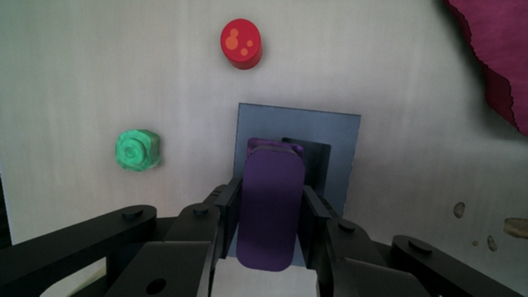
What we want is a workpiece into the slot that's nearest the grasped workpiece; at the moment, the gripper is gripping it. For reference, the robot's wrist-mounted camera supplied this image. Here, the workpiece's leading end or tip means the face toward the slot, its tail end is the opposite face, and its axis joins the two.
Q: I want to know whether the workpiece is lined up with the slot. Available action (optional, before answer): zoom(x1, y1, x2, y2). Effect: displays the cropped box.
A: zoom(180, 87, 390, 297)
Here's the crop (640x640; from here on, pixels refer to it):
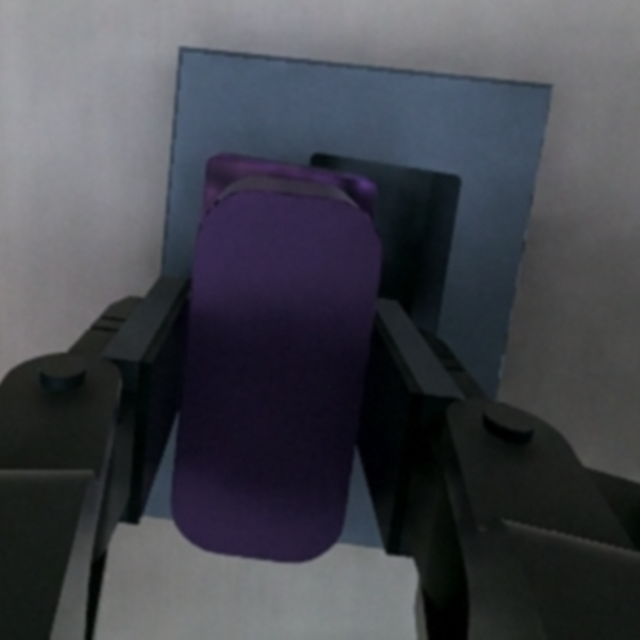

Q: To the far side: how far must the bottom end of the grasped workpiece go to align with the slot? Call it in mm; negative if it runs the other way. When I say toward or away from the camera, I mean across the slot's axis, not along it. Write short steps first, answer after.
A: Leading end at (273, 306), slot at (366, 307)
Gap along the axis ≈ 1.4 mm
Pushed straight in, it lands at (273, 303)
Its miss has a component of 20.4 px to the near side
Scale that way ≈ 4.31 px/mm
Offset = 20.4 / 4.31 = 4.7 mm
So: 4.7

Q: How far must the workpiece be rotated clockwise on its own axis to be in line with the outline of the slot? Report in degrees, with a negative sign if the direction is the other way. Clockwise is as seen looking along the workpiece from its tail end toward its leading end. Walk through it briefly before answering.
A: Across its leading end, its midline runs from (202, 297) to (344, 314)
Matched to the slot, that would run from (202, 297) to (344, 314)
So it's rolled about 0°
So: 0

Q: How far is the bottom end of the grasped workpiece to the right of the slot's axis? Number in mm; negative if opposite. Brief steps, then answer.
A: Leading end at (273, 306), slot at (366, 307)
Gap along the axis ≈ 1.4 mm
Pushed straight in, it lands at (273, 303)
Its miss has a component of 90.2 px left
Scale that way ≈ 4.49 px/mm
Offset = 90.2 / 4.49 = 20.1 mm
So: -20.1
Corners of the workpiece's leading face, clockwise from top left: (216, 151), (365, 168), (325, 450), (188, 433)
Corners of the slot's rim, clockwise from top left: (311, 152), (463, 169), (417, 453), (277, 434)
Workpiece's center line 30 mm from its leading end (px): (272, 371)
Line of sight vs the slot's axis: 23 degrees
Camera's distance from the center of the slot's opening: 11.8 cm
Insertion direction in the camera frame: [0.05, -0.13, 0.99]
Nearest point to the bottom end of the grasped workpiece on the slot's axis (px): (367, 310)
